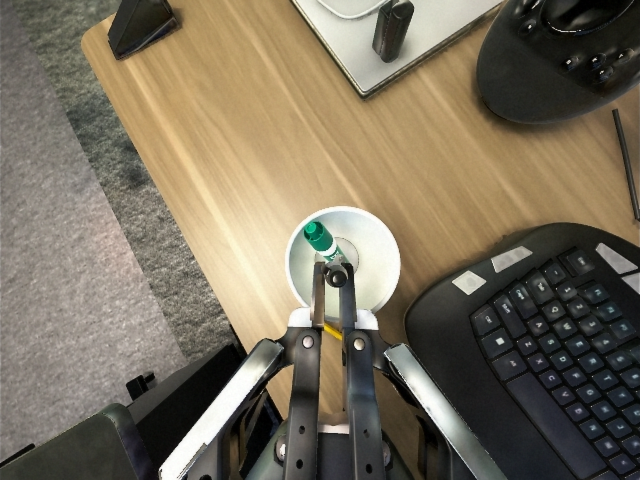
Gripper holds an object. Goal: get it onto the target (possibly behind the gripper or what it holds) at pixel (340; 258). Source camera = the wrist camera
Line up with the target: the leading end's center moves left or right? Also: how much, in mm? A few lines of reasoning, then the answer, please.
Leading end at (332, 270), target at (340, 258)
Gap along the axis ≈ 23.8 mm
Pushed straight on, it lands at (332, 267)
Its miss has a component of 8.7 px left
Scale that way ≈ 1.28 px/mm
Offset = 8.7 / 1.28 = 6.8 mm
=> Right, 6.8 mm

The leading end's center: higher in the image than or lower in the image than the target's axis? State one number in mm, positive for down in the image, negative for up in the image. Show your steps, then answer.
Leading end at (332, 270), target at (340, 258)
Gap along the axis ≈ 23.8 mm
Pushed straight on, it lands at (332, 267)
Its miss has a component of 9.9 px down in the image
Scale that way ≈ 1.28 px/mm
Offset = 9.9 / 1.28 = 7.7 mm
=> 7.7
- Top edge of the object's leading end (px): (332, 261)
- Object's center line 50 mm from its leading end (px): (338, 279)
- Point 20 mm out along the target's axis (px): (342, 258)
